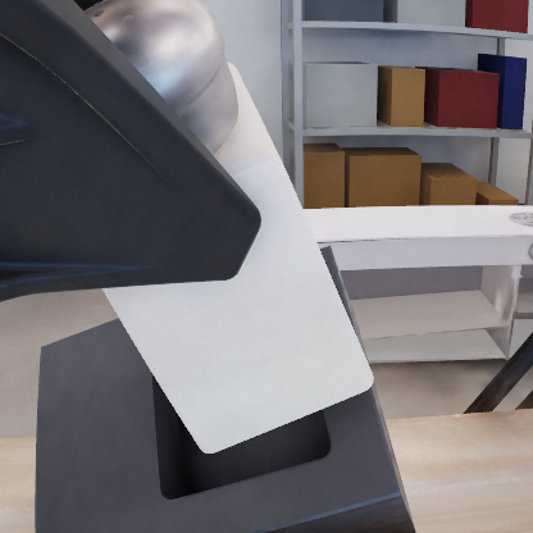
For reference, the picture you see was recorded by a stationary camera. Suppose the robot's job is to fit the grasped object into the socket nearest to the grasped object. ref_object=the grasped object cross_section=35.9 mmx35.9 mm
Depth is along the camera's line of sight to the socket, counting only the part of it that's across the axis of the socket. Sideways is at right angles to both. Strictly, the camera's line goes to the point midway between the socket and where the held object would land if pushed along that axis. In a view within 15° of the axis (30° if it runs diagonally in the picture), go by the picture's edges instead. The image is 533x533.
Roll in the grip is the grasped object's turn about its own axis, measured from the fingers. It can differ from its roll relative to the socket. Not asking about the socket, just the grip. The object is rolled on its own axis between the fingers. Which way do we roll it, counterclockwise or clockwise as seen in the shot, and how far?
Clockwise, 7°
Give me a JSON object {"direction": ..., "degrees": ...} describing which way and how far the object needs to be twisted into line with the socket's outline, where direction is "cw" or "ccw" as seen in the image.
{"direction": "cw", "degrees": 7}
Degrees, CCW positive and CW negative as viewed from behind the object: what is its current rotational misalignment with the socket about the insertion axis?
7°
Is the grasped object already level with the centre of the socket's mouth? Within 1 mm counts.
No
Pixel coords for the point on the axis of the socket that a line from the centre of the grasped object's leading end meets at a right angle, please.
[201, 361]
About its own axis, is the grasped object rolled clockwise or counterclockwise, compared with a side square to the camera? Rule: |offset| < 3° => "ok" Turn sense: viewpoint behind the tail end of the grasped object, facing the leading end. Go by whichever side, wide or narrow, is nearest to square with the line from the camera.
Clockwise
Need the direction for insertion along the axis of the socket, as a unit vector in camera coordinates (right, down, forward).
[0.25, 0.49, 0.84]
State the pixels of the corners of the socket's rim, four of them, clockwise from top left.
[150, 356], [299, 307], [333, 455], [161, 502]
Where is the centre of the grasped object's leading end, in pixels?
[264, 350]
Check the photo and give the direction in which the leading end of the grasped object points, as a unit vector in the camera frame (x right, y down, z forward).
[0.21, 0.47, 0.86]
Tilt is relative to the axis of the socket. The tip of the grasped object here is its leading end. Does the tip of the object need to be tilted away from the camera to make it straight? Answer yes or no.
no
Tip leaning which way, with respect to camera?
Away from the camera.
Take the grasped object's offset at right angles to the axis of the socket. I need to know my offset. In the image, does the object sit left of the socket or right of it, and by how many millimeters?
Right of it, 11.9 mm
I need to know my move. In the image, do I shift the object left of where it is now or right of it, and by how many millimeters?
Left of it, 11.9 mm
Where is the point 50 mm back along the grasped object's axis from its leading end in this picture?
[171, 174]
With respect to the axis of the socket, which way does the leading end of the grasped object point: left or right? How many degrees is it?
Left, 2°
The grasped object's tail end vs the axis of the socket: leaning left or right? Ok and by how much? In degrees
Right, 2°
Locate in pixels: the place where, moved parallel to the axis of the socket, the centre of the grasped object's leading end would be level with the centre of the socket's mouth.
[289, 392]
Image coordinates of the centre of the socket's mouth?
[232, 401]
